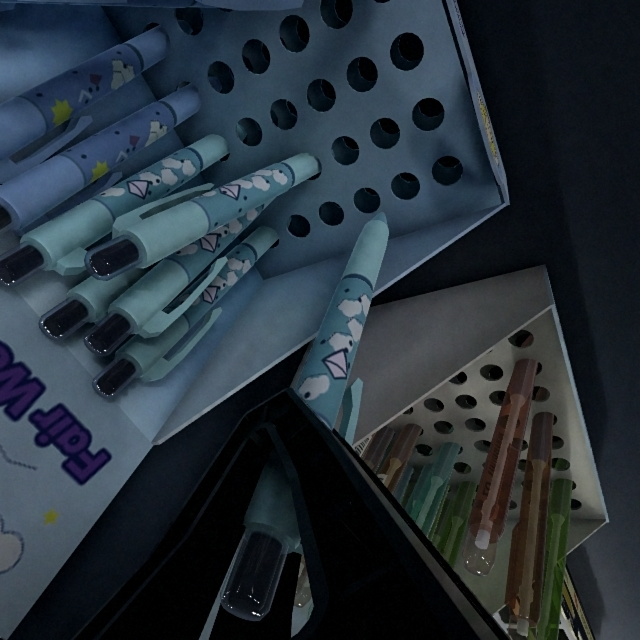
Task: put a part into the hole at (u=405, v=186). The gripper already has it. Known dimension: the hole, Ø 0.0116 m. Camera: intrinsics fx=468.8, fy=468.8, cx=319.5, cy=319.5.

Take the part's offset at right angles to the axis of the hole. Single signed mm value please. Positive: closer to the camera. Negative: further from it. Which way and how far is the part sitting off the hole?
-6
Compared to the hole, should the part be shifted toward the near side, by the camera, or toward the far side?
Toward the near side, 6 mm.
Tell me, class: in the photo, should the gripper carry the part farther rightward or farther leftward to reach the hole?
It should carry it farther rightward.
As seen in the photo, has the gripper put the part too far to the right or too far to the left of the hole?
It has put it too far to the left.
